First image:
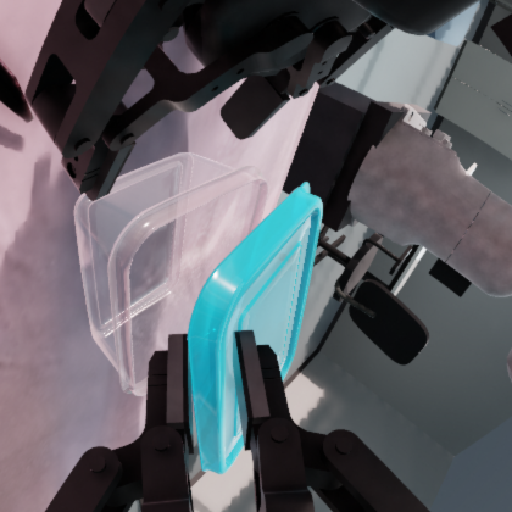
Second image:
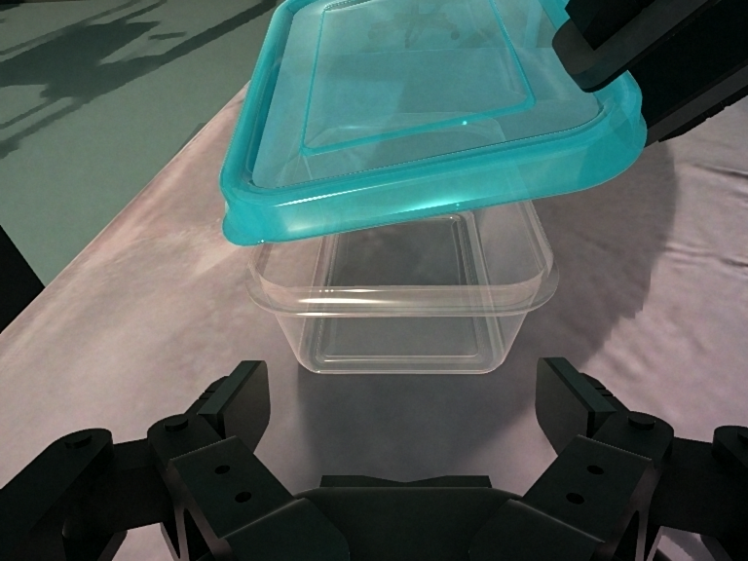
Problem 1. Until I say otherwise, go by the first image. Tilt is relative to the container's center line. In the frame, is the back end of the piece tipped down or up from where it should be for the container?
up
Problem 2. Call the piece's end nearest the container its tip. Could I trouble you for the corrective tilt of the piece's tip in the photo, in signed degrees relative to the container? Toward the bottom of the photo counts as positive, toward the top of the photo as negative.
-14.2°
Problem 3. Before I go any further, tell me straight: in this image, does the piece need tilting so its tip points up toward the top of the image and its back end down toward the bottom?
Yes
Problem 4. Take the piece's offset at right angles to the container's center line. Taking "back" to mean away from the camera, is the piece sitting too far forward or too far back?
too far forward
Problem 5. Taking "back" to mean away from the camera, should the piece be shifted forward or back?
back
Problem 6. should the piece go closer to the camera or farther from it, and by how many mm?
farther from the camera, 5.8 mm
